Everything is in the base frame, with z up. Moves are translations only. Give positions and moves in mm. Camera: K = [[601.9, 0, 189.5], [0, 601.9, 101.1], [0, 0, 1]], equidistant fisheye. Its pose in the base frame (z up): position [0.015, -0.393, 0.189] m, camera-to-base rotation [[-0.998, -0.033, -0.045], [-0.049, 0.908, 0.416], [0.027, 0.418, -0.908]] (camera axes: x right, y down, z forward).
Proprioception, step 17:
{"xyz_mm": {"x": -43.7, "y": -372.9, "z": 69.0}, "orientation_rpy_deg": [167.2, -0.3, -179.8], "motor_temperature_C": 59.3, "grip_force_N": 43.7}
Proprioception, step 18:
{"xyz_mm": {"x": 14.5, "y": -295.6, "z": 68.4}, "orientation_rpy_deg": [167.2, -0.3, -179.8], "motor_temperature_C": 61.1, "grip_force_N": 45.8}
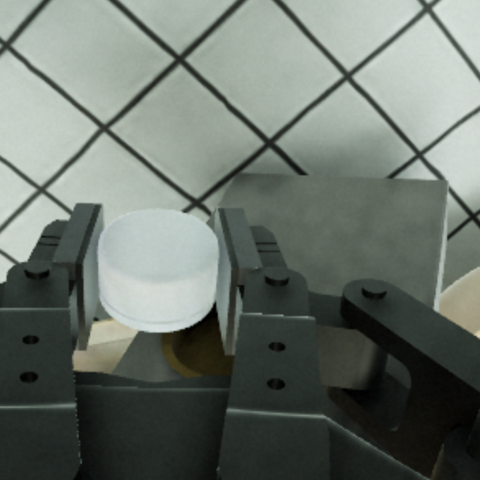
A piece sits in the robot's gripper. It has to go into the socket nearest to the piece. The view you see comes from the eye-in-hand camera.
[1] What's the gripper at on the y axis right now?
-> -295.6 mm

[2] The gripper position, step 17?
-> {"x": -43.7, "y": -372.9, "z": 69.0}
